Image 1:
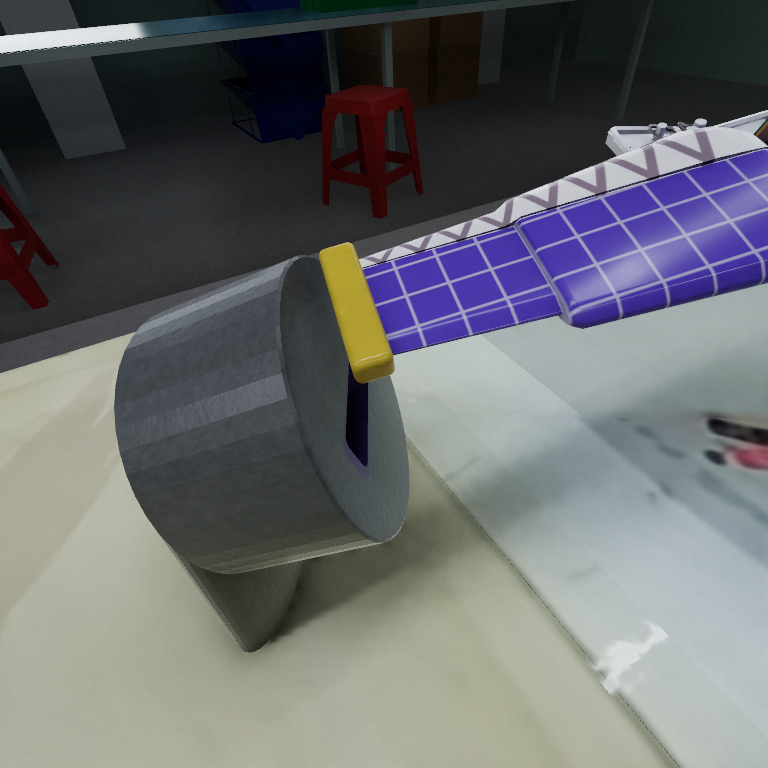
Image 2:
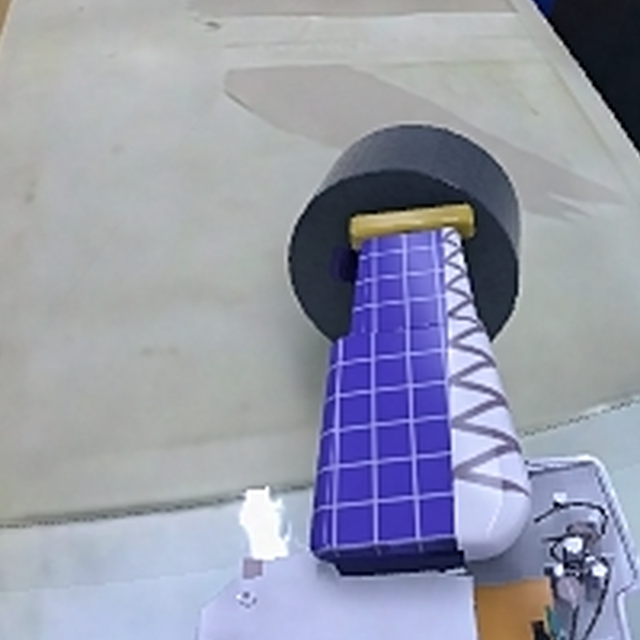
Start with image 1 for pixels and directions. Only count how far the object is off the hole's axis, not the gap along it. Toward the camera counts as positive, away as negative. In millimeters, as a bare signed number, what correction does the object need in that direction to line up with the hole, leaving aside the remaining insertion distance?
-18
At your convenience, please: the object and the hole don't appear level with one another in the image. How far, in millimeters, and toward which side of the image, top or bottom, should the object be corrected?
Toward the bottom, 22 mm
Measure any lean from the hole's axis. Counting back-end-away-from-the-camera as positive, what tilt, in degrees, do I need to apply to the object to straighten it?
-17 degrees
